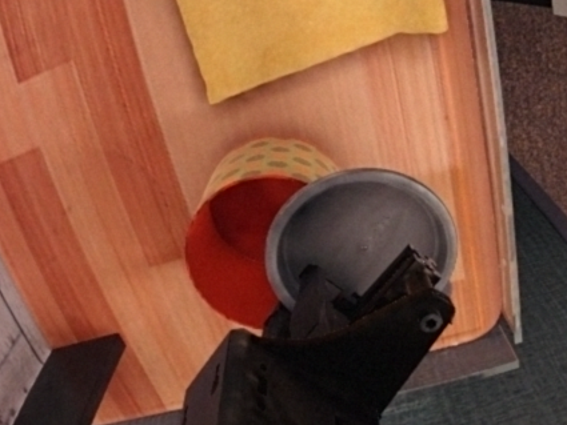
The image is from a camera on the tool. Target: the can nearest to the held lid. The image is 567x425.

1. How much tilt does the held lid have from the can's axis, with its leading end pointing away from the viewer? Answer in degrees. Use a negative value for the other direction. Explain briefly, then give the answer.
Leading end at (361, 249)
10 mm back along its center line: (364, 265)
If it were straight, that would be at (363, 262)
The difference has a component of 2.3 px away from the viewer
At about 2.64 px/mm, that's 2.3 / 2.64 = 0.9 mm
Its tail end leans asin(0.9 / 10) = 5° that way, so its leading end points toward the viewer
Answer: -5

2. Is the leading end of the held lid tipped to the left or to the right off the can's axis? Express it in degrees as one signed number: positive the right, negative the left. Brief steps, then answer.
Leading end at (361, 249)
10 mm back along its center line: (364, 265)
If it were straight, that would be at (363, 262)
The difference has a component of 0.3 px to the right
At about 2.99 px/mm, that's 0.3 / 2.99 = 0.1 mm
Its tail end leans asin(0.1 / 10) = 1° that way, so its leading end points to the left
Answer: -1

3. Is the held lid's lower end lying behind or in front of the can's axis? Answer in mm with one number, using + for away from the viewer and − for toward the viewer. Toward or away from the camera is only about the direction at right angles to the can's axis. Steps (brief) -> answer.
Leading end at (361, 249), can at (270, 258)
Gap along the axis ≈ 6.4 mm
Pushed straight in, it lands at (359, 241)
Its miss has a component of 13.6 px toward the viewer
Scale that way ≈ 2.49 px/mm
Offset = 13.6 / 2.49 = 5.5 mm
Answer: -5.5
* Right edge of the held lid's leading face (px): (439, 246)
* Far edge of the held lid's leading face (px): (360, 311)
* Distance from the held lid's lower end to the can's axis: 32.7 mm
